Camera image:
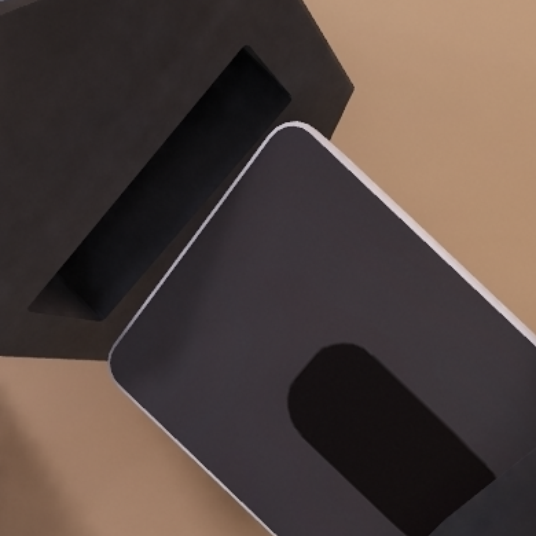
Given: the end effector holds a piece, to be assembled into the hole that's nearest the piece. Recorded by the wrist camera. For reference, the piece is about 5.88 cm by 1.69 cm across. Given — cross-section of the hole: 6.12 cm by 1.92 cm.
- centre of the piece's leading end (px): (211, 249)
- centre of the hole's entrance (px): (165, 200)
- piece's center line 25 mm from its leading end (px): (307, 341)
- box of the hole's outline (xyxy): [24, 42, 293, 321]
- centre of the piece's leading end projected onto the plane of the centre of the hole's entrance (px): (165, 201)
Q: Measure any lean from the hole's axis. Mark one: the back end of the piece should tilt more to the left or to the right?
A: left
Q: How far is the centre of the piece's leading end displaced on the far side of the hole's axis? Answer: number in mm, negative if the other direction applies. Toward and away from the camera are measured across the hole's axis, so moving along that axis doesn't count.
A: 0.3
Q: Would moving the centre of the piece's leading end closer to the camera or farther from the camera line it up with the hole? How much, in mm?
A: 0.3 mm closer
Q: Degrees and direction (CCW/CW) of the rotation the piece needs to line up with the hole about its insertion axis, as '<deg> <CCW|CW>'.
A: 5 CW
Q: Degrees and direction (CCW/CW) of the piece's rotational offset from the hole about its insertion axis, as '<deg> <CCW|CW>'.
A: 5 CCW
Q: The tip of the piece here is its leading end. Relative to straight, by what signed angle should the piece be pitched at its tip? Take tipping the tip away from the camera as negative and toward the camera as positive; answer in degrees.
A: -3°
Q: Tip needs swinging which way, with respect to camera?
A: Away from the camera.
